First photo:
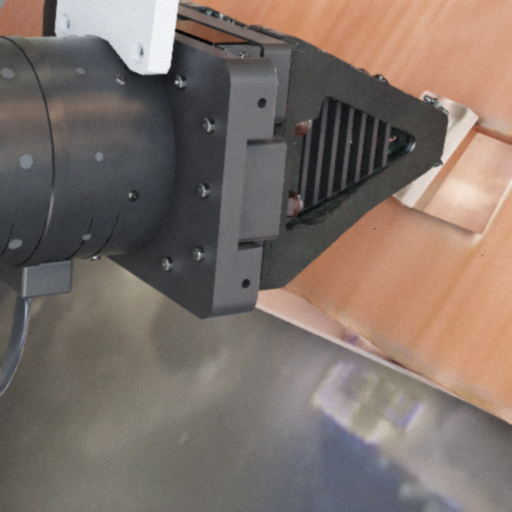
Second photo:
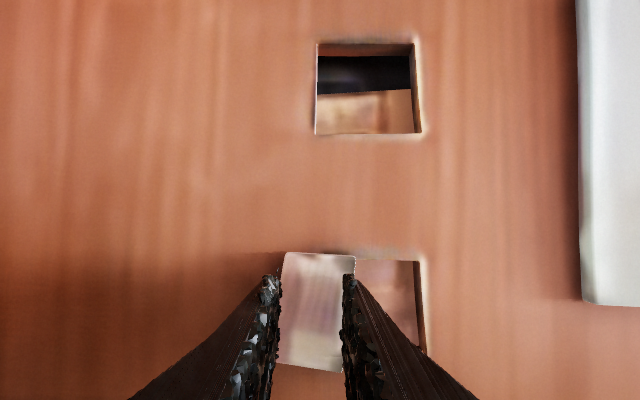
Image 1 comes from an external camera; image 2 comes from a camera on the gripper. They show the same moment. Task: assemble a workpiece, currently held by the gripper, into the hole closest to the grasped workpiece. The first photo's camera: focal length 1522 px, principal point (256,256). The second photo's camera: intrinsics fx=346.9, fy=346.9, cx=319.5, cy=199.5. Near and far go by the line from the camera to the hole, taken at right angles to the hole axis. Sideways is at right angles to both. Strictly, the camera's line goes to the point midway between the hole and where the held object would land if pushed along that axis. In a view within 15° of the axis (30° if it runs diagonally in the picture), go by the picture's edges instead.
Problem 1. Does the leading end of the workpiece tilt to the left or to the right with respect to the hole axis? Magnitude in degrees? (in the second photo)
Left, 1°

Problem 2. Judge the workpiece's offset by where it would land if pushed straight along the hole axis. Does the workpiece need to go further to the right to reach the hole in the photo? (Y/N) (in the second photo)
Y

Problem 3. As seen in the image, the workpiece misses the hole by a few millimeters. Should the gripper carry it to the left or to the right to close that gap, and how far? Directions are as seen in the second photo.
To the right, 17.5 mm

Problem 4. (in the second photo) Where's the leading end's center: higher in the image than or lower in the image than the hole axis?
Higher

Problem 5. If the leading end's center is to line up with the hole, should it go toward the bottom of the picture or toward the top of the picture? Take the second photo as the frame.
Down
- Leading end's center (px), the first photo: (425,151)
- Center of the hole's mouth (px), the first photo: (466,173)
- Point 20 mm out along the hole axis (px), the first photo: (424,140)
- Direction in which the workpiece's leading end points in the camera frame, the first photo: [0.65, 0.45, 0.61]
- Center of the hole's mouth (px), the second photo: (367,306)
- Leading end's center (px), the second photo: (311,305)
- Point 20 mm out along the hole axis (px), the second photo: (376,325)
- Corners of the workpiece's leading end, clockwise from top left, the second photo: (283,246), (354,255), (341,365), (268,355)
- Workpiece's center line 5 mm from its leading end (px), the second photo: (311,308)
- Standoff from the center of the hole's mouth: 3.2 mm
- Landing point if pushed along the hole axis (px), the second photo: (312,302)
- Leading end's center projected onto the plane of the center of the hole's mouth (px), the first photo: (431,156)
